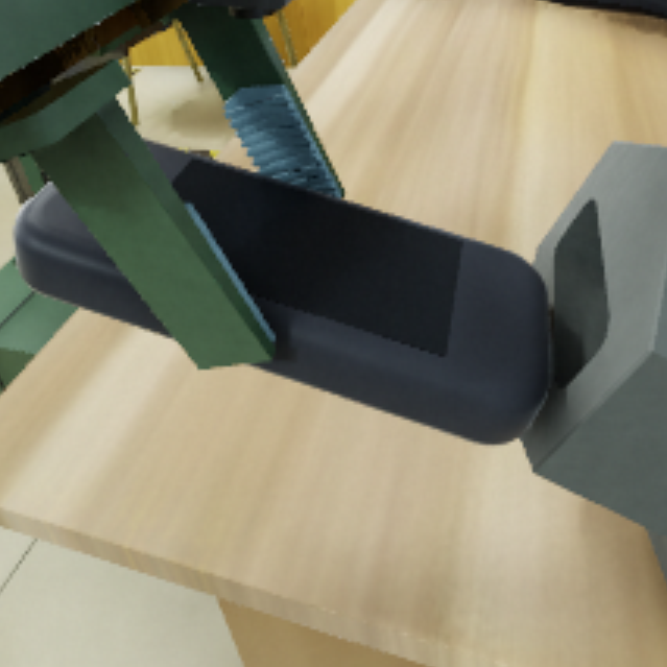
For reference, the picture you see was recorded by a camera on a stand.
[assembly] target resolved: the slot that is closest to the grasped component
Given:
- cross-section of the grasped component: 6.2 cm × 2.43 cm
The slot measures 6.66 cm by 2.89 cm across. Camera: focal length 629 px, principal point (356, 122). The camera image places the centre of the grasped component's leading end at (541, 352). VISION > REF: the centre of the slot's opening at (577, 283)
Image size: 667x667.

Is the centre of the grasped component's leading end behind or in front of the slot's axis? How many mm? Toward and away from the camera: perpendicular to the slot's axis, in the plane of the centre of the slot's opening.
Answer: Can't tell exactly from this view: somewhere between 13 mm in front and 2 mm in front. I'd look again from closer, or from another side.

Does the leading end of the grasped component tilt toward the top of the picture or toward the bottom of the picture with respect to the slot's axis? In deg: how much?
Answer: up, 8°

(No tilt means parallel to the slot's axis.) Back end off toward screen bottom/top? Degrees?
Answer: Toward screen bottom, 8°

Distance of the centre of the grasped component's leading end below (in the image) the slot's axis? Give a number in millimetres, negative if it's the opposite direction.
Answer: 23

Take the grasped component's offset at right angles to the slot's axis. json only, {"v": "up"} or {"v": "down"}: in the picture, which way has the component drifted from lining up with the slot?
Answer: {"v": "down"}

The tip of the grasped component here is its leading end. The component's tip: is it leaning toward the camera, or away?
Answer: toward

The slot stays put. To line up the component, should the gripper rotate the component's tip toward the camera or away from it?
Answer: Rotate the tip 5° away from the camera.

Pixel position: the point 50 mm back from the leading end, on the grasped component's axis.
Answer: (381, 300)

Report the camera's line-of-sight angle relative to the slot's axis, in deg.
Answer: 70°

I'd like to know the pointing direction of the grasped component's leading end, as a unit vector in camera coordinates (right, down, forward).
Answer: [0.95, 0.28, -0.11]

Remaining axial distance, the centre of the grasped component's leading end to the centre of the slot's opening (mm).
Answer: 4 mm

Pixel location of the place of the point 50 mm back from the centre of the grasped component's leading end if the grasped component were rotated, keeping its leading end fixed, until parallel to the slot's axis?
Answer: (389, 280)

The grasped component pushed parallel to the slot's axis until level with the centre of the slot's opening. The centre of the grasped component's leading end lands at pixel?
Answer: (553, 357)
